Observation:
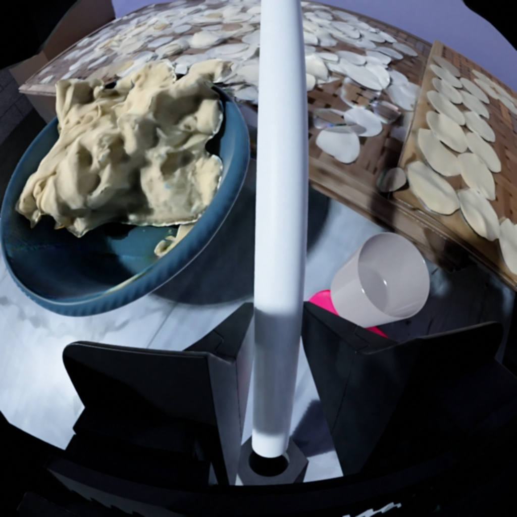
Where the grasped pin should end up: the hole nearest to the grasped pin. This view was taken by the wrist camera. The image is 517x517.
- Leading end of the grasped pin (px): (270, 444)
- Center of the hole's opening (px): (268, 460)
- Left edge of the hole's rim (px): (248, 459)
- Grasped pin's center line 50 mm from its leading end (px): (274, 377)
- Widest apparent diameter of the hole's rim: 41 px
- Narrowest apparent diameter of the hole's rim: 31 px
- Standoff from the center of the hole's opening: 9 mm
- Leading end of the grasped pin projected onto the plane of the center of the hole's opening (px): (269, 452)
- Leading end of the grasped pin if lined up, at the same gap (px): (269, 452)
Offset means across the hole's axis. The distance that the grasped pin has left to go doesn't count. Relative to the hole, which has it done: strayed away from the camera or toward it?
away
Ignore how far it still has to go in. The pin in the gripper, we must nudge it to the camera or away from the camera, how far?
To the camera, 6 mm.
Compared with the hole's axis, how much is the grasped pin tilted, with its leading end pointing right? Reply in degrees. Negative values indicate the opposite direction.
-1.3
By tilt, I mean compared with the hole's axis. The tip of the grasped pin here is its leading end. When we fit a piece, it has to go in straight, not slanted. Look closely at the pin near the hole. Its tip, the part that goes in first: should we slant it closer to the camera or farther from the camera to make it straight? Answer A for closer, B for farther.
B
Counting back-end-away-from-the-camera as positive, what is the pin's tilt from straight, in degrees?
5.7 degrees
